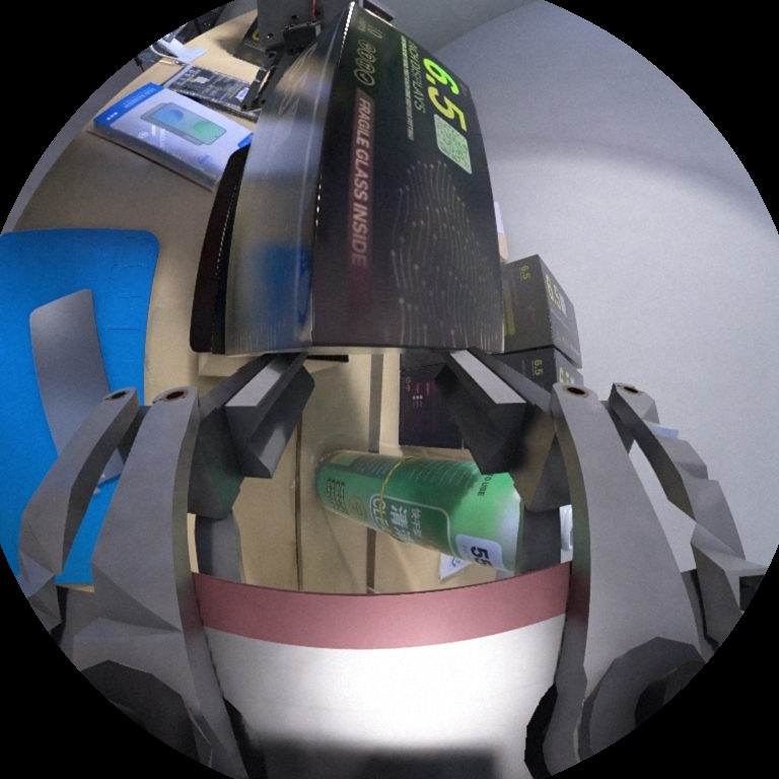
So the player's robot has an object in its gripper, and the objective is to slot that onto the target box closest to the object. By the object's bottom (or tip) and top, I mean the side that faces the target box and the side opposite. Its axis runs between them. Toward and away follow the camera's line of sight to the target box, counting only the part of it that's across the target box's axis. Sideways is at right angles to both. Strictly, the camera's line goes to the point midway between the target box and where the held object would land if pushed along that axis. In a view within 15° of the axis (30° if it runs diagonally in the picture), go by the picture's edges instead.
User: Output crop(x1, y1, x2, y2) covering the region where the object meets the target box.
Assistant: crop(130, 40, 540, 450)
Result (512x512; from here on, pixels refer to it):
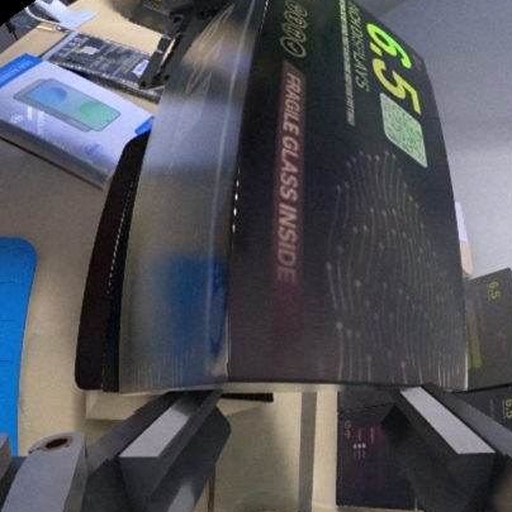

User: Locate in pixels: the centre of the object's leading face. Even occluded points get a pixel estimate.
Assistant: (223, 222)

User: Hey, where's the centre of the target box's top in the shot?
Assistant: (202, 246)

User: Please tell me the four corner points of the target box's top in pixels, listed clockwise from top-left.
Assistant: (151, 126), (273, 172), (274, 402), (99, 392)

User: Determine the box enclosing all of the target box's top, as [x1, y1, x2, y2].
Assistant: [99, 126, 274, 402]

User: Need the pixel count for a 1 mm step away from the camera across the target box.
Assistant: 1.4

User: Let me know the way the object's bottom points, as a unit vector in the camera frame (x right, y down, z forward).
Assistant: [-0.68, -0.07, 0.73]

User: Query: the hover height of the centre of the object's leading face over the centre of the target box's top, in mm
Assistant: 25 mm

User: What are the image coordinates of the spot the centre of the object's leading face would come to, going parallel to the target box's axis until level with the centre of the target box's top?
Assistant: (202, 246)

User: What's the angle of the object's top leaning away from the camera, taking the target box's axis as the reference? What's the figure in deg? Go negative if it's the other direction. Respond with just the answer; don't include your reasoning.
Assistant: -7

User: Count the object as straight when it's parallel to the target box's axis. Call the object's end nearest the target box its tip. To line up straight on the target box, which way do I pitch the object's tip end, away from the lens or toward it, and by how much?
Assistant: Toward the lens, 7°

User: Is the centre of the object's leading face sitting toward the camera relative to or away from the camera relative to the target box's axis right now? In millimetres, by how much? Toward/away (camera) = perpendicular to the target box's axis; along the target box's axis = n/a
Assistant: 0 mm

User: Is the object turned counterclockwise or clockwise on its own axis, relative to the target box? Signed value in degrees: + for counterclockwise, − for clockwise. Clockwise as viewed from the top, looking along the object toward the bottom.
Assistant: 5

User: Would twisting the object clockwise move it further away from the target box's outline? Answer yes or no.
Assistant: No
